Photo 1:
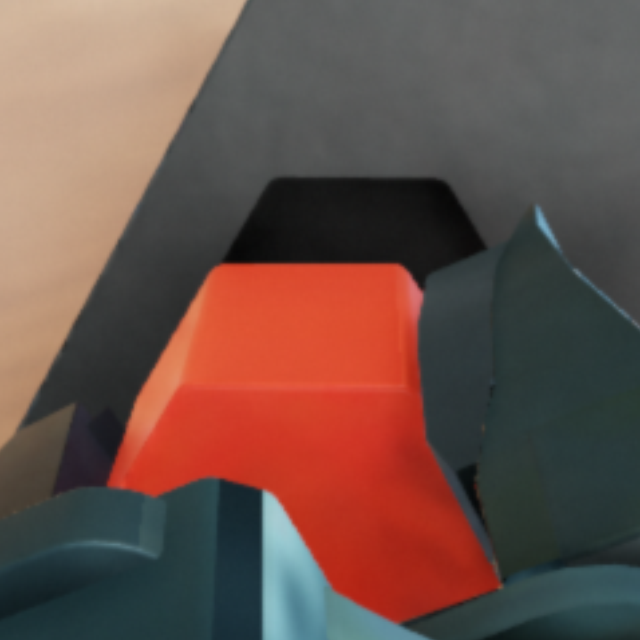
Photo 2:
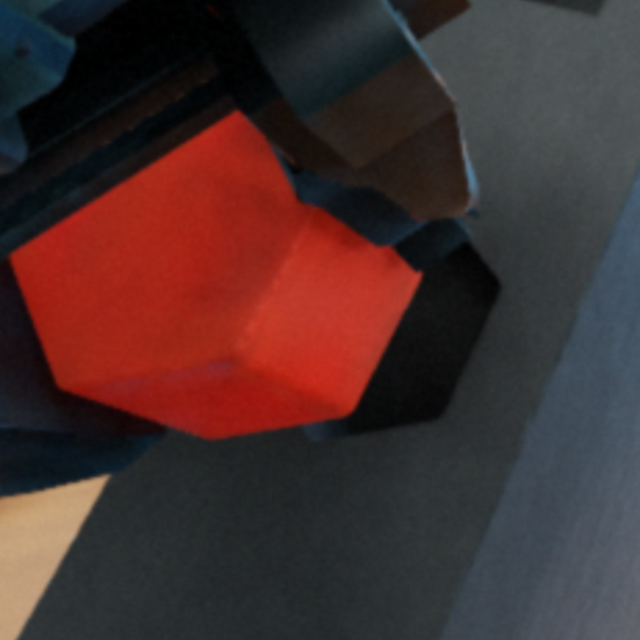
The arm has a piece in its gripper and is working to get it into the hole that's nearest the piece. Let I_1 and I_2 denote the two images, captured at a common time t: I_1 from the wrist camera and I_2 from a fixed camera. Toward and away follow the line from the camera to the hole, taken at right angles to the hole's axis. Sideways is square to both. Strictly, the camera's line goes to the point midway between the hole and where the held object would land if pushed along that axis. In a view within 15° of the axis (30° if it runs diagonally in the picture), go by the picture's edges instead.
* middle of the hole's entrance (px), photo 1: (358, 316)
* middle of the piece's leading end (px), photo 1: (311, 406)
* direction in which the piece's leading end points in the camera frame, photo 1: [0.11, -0.46, 0.88]
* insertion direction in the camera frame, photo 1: [0.17, -0.44, 0.88]
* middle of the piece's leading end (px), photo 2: (286, 298)
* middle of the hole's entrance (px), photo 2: (377, 312)
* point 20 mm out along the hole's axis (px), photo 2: (301, 264)
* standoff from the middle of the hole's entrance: 17.2 mm
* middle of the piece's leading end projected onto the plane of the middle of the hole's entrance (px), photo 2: (354, 336)
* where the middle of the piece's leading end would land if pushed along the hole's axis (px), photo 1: (326, 338)
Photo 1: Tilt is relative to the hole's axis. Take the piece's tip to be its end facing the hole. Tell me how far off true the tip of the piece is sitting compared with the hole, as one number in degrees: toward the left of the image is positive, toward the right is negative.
4°
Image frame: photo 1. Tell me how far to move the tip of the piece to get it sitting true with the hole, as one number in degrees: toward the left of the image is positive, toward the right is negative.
-4°
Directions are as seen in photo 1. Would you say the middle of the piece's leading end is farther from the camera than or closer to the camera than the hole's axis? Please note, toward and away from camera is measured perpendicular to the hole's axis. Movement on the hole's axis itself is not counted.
farther
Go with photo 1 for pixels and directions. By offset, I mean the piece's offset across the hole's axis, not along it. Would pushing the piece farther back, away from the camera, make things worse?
Yes
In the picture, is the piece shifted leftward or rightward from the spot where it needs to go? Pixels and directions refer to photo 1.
It's shifted leftward.
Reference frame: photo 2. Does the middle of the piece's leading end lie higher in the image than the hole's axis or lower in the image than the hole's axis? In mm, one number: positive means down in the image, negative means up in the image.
+4.2
